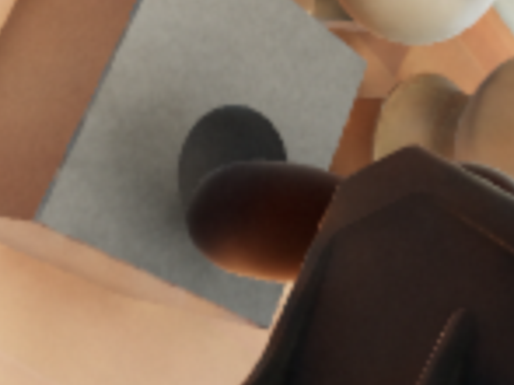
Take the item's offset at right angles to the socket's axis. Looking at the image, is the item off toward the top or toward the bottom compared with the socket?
It's off toward the bottom of the image.
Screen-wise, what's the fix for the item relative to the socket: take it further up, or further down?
Take it further up on the screen.
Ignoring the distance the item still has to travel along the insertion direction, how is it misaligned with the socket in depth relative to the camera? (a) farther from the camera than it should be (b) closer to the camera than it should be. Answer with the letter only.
b
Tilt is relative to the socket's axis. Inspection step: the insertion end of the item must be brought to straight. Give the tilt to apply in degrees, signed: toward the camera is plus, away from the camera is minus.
13°
